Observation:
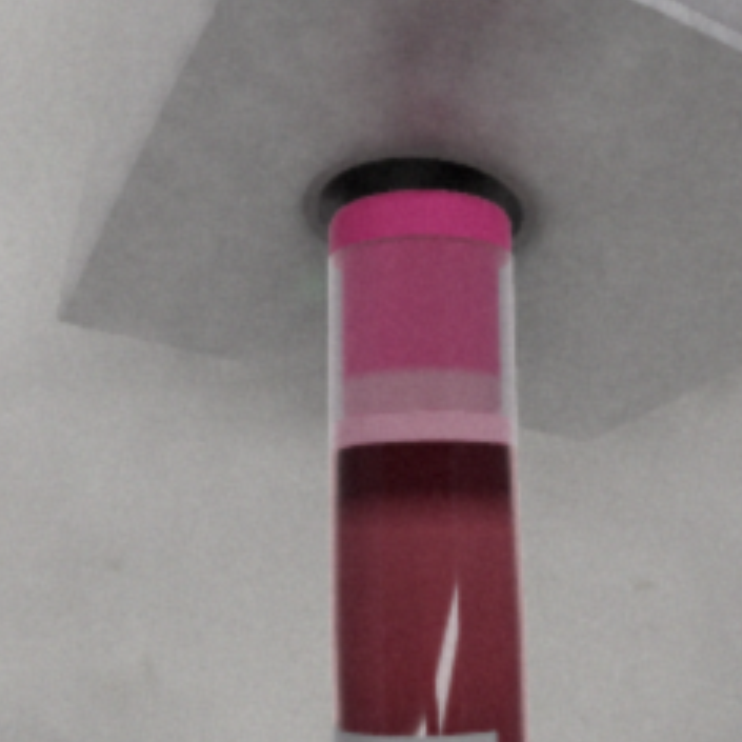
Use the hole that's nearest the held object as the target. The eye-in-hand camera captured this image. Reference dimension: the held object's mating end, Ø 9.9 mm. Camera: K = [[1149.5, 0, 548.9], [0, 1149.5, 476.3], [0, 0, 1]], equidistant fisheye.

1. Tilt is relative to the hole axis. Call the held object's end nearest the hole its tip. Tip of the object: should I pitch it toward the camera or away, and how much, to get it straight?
Away, 14°
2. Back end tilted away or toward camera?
away
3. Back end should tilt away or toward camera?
toward
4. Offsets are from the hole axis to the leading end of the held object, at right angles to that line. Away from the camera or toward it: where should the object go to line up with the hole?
Away from it
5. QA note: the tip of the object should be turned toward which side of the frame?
Right
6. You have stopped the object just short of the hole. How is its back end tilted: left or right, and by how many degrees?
Right, 4°
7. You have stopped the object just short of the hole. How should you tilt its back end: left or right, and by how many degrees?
Left, 4°
